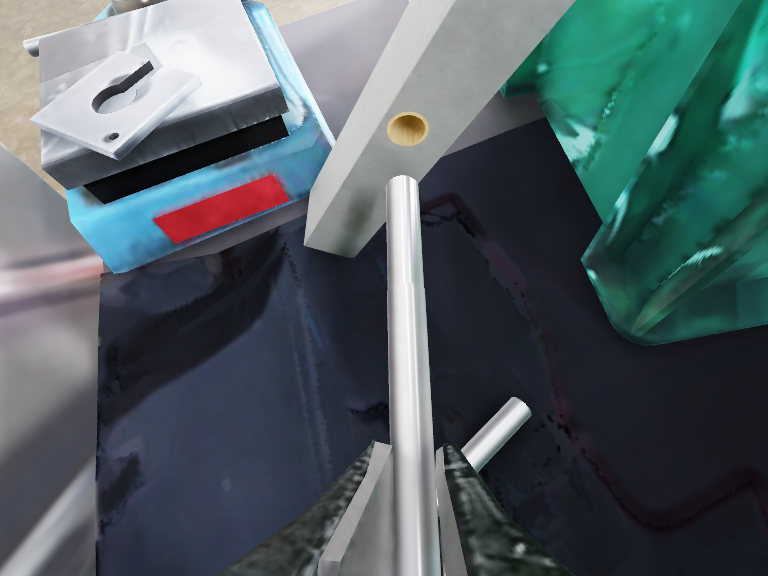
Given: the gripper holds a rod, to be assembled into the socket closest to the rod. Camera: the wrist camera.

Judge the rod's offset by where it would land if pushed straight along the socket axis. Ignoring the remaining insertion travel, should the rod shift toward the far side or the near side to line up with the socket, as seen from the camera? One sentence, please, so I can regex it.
It should shift toward the near side.

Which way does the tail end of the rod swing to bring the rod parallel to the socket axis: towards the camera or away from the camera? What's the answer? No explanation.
towards

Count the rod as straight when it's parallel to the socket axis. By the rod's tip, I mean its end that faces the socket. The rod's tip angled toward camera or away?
toward

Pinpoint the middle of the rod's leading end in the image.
(401, 184)

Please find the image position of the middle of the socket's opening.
(407, 129)

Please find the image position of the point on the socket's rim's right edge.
(425, 128)

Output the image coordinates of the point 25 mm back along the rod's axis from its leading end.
(404, 257)

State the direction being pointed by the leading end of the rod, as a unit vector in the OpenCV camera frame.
[-0.01, -0.93, 0.37]

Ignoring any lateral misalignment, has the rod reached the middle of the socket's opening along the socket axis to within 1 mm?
no

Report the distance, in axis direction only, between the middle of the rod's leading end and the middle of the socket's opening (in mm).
21.8

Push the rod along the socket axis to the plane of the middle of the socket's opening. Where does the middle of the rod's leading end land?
(401, 134)

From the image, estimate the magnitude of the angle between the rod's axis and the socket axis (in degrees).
6.3
